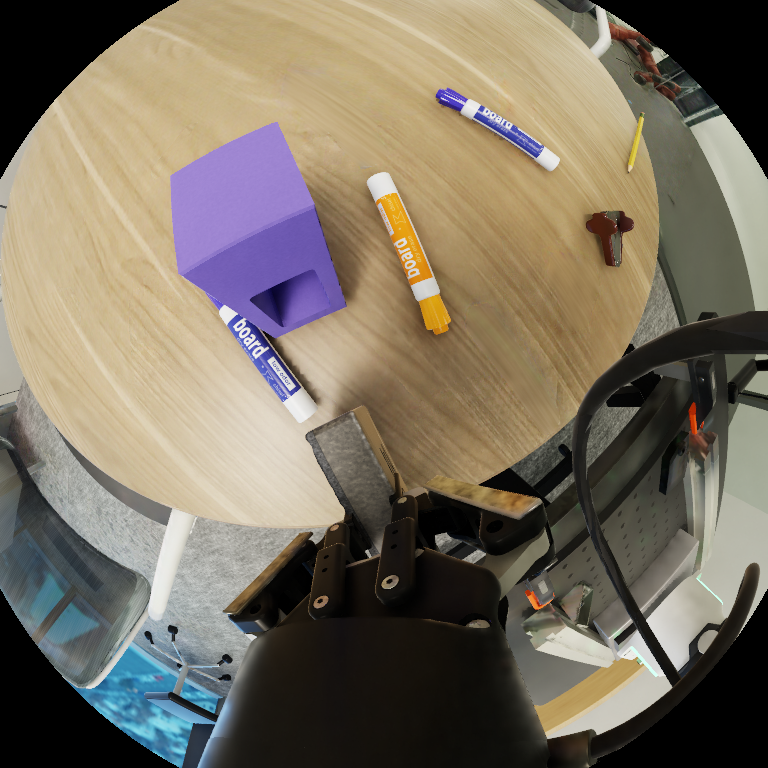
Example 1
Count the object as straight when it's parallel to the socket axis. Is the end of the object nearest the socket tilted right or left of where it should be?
left
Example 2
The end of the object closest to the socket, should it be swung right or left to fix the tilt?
It should be swung right.
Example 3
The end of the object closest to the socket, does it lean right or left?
It leans left.
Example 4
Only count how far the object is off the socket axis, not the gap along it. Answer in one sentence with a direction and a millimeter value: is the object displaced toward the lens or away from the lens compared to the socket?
It is displaced 34.6 mm away from the lens.
